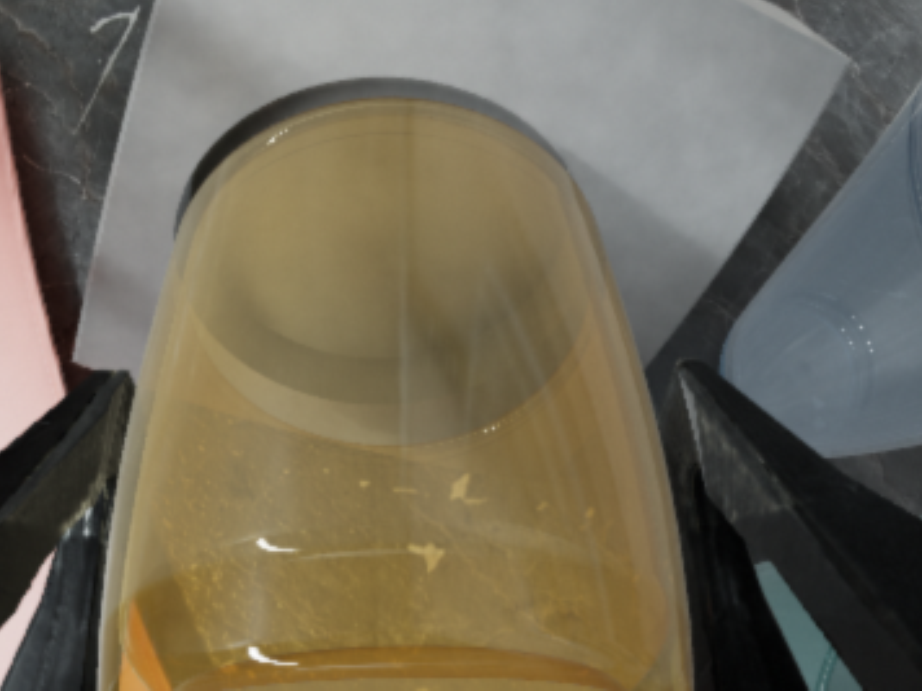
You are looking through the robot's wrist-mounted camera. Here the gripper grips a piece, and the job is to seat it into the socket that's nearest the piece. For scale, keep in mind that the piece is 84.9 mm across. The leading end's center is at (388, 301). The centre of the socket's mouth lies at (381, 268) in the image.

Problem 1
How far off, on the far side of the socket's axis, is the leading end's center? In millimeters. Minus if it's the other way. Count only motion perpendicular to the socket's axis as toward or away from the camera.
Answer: 0.2
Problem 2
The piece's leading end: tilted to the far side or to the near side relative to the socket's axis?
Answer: far side
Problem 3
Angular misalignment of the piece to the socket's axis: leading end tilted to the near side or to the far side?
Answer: far side
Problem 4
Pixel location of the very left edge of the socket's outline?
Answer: (176, 267)
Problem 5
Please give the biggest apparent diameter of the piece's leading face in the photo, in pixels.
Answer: 431 px
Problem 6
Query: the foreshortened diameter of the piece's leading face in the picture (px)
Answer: 356 px
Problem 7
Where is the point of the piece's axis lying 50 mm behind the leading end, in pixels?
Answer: (393, 498)
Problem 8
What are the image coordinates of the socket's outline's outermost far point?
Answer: (383, 404)
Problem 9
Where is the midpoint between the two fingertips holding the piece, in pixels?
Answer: (392, 416)
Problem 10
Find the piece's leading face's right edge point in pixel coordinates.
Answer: (601, 291)
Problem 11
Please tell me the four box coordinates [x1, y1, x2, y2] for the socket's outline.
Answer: [173, 78, 588, 404]
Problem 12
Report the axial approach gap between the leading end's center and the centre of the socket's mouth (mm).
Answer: 10.1 mm
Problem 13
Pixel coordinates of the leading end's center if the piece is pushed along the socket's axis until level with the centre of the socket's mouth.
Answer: (388, 269)
